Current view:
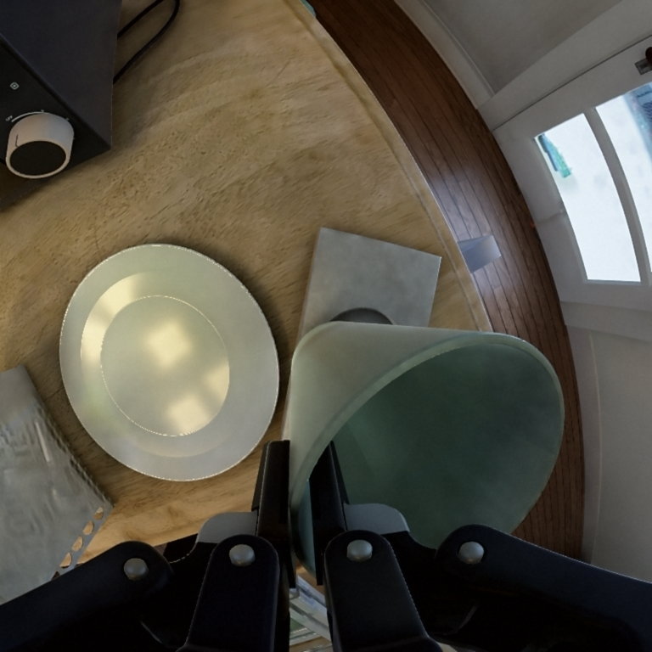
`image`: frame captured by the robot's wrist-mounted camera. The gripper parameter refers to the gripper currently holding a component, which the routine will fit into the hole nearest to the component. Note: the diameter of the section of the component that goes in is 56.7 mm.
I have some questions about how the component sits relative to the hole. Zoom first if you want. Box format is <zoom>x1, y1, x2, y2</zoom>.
<zoom>200, 170, 540, 510</zoom>
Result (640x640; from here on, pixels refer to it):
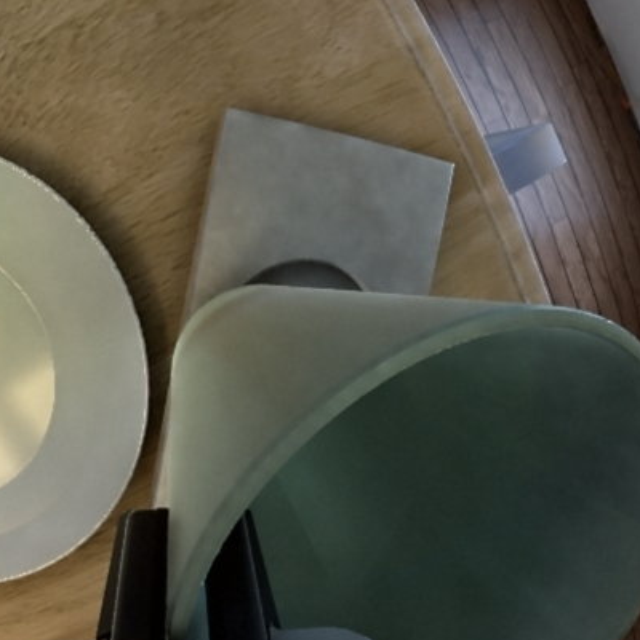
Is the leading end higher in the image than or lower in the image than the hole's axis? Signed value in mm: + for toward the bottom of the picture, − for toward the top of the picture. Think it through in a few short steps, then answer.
Leading end at x=255, y=367, hole at x=303, y=346
Gap along the axis ≈ 4.4 mm
Pushed straight in, it lands at x=253, y=364
Its miss has a component of 16.7 px toward the bottom of the picture
Scale that way ≈ 2.95 px/mm
Offset = 16.7 / 2.95 = 5.7 mm
So: 5.7
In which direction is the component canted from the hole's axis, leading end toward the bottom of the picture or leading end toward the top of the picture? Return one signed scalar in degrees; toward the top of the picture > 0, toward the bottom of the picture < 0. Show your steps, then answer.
Leading end at x=255, y=367
50 mm back along its center line: x=306, y=423
If it were straight, that would be at x=286, y=418
The difference has a component of 6.8 px toward the bottom of the picture
At about 3.84 px/mm, that's 6.8 / 3.84 = 1.8 mm
Its rear end leans asin(1.8 / 50) = 2° that way, so its leading end points toward the top of the picture
So: 2
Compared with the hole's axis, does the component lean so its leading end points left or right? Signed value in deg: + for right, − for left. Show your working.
Leading end at x=255, y=367
50 mm back along its center line: x=306, y=423
If it were straight, that would be at x=286, y=418
The difference has a component of 20.6 px right
At about 4.02 px/mm, that's 20.6 / 4.02 = 5.1 mm
Its rear end leans asin(5.1 / 50) = 6° that way, so its leading end points left
So: -6
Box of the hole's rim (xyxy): [216, 258, 385, 428]
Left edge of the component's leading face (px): x=171, y=372
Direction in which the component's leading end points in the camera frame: [-0.22, -0.16, 0.96]
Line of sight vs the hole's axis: 18 degrees
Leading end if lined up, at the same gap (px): x=306, y=349
